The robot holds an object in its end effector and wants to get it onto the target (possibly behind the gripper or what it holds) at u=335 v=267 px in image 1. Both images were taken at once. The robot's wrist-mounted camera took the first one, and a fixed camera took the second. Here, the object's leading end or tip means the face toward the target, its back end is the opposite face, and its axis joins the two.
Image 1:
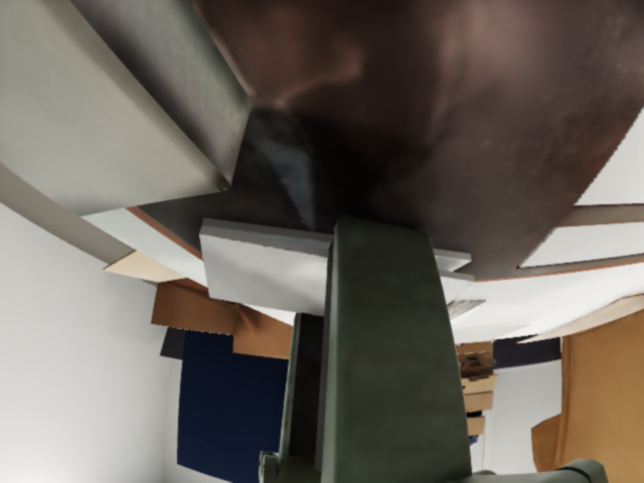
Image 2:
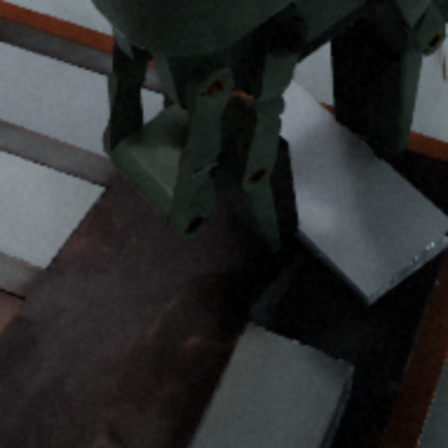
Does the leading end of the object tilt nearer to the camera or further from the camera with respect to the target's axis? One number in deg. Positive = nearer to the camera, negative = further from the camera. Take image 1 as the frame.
-13
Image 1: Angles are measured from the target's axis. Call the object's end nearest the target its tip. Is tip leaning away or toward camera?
away
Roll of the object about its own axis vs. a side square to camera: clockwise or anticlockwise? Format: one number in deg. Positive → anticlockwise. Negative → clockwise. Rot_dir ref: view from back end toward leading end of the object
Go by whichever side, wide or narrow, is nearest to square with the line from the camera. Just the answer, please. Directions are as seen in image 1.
-15
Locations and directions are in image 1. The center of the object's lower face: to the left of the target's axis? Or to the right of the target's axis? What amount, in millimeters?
0 mm
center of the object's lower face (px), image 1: (334, 286)
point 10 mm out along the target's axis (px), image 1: (334, 300)
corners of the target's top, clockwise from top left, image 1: (200, 225), (473, 260), (415, 291), (215, 270)
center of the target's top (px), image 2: (325, 194)
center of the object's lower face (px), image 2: (326, 182)
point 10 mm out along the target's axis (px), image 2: (328, 172)
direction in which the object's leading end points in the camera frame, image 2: [0.07, 0.59, 0.81]
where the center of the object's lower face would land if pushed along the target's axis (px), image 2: (325, 195)
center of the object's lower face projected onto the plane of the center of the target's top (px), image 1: (335, 267)
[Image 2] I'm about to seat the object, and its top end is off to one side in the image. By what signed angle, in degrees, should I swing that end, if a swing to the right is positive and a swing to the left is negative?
6°
